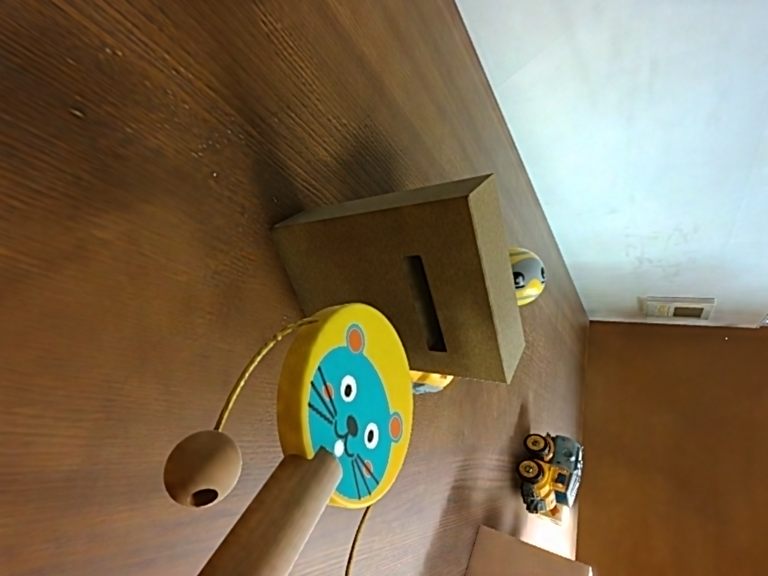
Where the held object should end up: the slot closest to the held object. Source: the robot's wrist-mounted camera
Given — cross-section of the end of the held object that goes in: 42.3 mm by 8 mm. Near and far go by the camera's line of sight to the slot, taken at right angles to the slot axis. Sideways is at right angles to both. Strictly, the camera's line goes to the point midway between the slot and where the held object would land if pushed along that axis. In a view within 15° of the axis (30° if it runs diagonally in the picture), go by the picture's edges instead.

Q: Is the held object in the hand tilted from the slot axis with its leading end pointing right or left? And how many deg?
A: left, 5°
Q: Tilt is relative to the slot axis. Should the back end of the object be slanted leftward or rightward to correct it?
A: It should be slanted leftward.
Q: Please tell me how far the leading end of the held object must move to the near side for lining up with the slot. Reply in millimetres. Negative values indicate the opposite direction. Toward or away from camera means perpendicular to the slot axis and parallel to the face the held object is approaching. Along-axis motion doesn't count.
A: -3
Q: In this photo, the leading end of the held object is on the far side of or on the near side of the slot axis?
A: near side
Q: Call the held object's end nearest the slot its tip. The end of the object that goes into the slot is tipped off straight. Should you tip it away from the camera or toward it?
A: toward
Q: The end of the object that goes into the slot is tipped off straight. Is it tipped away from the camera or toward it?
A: away
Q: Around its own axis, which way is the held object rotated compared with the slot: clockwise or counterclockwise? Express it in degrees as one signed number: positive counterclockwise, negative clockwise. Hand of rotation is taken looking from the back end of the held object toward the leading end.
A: +5
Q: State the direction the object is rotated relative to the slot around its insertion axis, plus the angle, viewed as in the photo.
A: counterclockwise, 5°
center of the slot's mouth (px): [424, 306]
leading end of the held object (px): [391, 343]
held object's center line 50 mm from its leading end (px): [308, 475]
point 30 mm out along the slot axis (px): [385, 353]
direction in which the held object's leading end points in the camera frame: [0.38, -0.46, 0.80]
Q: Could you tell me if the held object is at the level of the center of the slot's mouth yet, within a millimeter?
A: no
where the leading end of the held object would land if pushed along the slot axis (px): [427, 300]
